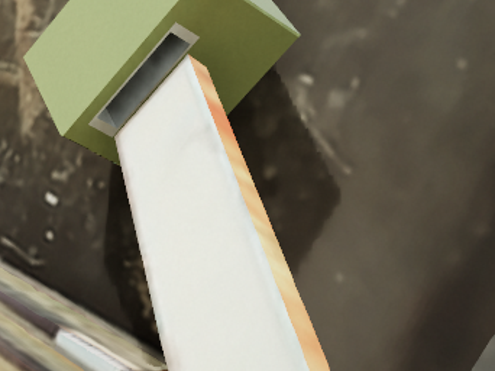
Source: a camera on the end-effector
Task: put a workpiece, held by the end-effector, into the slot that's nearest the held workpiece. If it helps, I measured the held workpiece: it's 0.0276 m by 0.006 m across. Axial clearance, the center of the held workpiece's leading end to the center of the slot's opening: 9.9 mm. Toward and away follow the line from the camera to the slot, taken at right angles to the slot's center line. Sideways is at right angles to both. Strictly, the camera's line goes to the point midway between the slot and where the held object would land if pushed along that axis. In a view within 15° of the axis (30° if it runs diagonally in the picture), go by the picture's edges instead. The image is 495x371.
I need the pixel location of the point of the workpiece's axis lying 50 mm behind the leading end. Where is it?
(193,210)
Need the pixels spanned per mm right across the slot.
4.0
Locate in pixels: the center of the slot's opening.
(143,81)
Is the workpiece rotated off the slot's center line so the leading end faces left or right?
Right
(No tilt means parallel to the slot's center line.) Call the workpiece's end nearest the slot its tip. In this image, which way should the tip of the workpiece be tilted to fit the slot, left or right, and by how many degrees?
Left, 6 degrees
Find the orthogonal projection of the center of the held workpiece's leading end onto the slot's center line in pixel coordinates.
(156,103)
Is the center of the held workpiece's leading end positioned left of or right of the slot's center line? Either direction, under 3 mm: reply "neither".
neither
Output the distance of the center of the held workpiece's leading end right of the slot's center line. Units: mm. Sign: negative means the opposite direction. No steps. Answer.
+1
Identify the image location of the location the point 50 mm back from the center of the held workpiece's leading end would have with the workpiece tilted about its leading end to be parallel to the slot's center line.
(240,234)
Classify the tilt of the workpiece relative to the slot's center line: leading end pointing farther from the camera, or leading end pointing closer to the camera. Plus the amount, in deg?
Farther, 14 degrees
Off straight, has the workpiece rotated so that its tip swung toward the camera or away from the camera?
Away from the camera
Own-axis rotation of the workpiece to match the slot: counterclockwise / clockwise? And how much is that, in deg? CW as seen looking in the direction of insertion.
0 degrees
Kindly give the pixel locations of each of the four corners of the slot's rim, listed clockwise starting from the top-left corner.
(170,31), (190,44), (117,128), (96,117)
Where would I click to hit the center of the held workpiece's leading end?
(159,102)
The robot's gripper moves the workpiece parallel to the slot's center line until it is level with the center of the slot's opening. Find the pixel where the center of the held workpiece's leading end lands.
(146,80)
